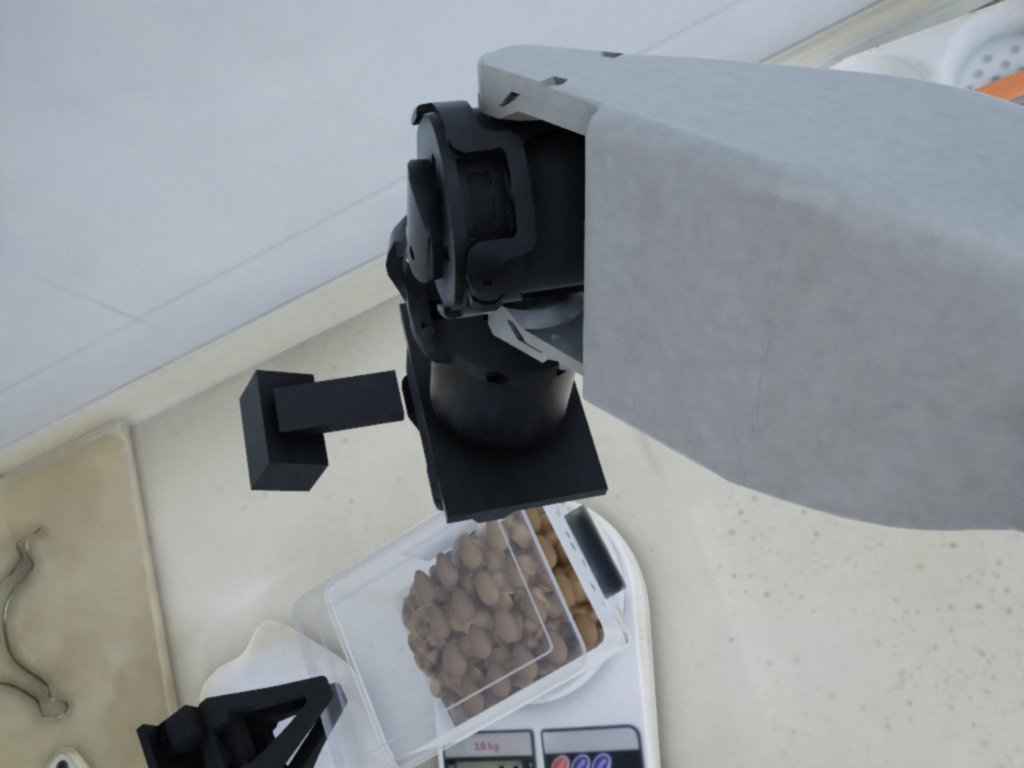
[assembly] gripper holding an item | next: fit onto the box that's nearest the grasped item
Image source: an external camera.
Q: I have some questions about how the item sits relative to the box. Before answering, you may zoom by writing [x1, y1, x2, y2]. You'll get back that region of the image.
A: [200, 178, 790, 768]
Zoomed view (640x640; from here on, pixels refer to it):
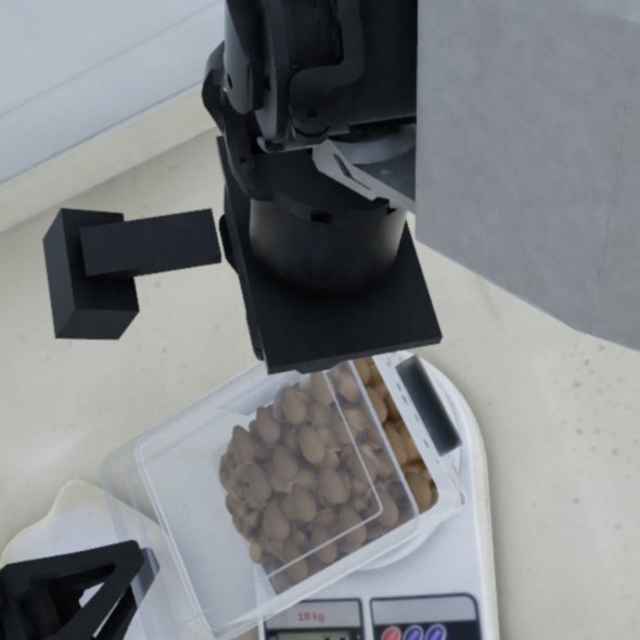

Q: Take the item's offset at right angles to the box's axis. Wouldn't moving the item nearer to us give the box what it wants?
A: Yes

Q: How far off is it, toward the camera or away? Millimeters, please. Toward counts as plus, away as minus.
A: -5.7 mm

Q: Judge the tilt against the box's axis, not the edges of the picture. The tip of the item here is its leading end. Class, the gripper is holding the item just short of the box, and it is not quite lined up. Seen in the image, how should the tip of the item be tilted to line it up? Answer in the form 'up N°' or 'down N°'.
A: up 8.8°

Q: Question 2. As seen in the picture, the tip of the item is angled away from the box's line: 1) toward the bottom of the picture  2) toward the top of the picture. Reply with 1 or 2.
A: 1

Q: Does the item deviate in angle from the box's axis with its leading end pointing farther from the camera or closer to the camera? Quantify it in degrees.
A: 2.3° closer

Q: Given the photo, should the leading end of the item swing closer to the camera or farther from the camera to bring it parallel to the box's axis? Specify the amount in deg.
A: 2.3° farther

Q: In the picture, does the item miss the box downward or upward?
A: It misses downward in the picture.

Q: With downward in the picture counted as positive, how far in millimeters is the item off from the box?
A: +12.7 mm

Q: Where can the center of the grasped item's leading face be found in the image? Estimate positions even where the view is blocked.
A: (253,493)

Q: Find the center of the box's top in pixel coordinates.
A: (281,472)

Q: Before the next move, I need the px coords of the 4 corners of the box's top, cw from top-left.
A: (133,445), (352,310), (448,502), (209,638)

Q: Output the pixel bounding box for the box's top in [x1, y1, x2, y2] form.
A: [133, 310, 448, 638]

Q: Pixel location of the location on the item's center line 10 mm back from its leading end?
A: (245,490)

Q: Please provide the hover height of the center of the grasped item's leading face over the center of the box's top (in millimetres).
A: 21.1

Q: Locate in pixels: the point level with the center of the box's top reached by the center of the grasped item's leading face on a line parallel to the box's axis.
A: (270,494)

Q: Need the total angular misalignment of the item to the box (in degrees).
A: 9.1
